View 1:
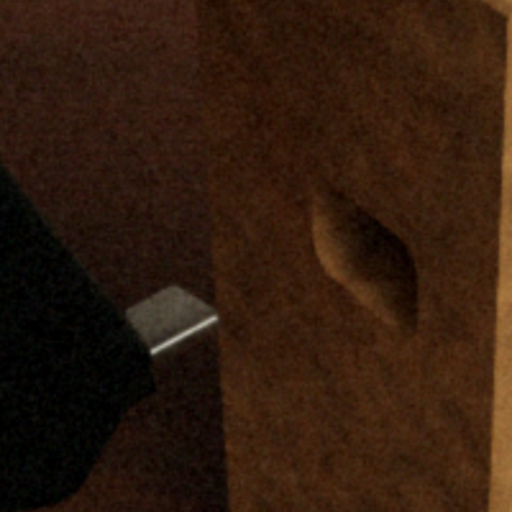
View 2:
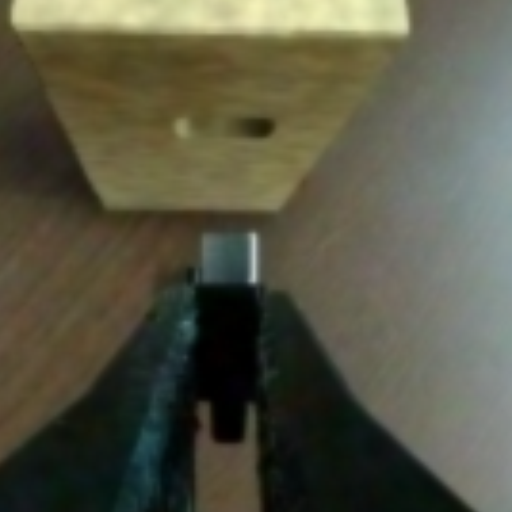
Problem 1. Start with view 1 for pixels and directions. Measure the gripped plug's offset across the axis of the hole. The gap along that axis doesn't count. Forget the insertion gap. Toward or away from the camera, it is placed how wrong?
Too much toward the camera

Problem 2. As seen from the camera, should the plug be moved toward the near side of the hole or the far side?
far

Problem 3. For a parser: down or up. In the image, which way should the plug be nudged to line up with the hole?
down

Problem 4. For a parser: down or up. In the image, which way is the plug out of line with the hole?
up

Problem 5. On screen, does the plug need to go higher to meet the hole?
No

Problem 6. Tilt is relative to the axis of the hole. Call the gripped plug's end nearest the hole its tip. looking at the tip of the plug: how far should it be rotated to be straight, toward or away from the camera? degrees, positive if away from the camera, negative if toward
+4°

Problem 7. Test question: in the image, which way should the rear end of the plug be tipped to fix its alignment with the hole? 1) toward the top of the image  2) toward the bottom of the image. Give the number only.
1

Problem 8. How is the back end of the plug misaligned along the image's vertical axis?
Tilted down

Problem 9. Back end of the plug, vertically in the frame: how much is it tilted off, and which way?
4°, down

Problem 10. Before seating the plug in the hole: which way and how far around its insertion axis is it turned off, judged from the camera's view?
counterclockwise 15°

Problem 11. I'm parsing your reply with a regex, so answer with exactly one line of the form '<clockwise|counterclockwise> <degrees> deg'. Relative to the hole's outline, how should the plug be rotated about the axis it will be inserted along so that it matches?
clockwise 15 deg
